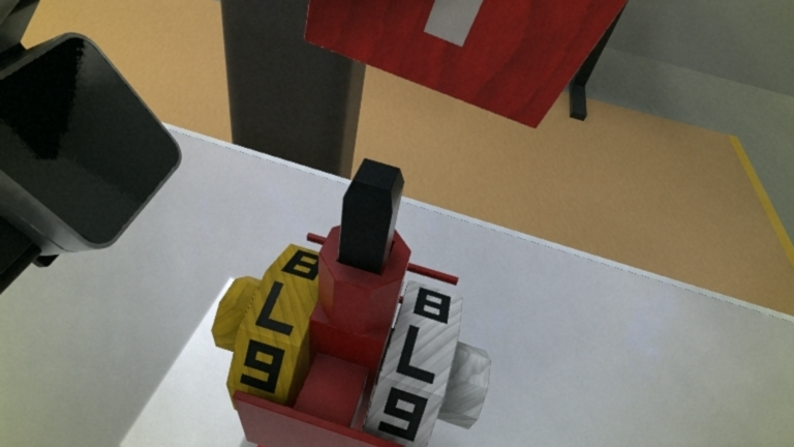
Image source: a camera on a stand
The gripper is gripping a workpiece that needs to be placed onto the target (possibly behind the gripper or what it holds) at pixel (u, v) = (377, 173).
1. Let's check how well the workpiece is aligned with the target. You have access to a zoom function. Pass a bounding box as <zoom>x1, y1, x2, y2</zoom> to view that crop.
<zoom>260, 0, 590, 330</zoom>
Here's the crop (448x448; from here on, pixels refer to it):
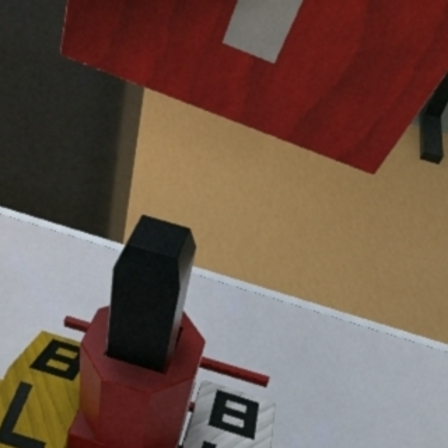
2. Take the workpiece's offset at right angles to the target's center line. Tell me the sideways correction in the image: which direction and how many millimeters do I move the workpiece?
Left, 6.3 mm
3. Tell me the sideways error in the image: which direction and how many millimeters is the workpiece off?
Right, 6.3 mm
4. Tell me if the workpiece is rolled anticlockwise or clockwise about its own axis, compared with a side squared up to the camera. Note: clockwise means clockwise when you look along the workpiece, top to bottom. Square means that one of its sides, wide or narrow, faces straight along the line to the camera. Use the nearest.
Anticlockwise
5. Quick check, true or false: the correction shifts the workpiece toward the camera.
False
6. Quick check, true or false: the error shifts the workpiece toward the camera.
True
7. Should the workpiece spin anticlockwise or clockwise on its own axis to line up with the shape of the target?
Clockwise
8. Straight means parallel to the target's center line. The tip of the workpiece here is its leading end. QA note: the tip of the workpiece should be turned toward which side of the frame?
Right
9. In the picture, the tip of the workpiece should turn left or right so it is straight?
right
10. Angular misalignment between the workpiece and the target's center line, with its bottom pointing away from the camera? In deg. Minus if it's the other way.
+4
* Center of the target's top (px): [159, 235]
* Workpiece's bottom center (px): [231, 78]
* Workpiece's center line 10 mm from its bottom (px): [262, 2]
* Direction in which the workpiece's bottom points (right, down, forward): [-0.29, 0.59, 0.76]
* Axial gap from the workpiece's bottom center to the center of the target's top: 30.2 mm
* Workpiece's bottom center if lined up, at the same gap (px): [186, 60]
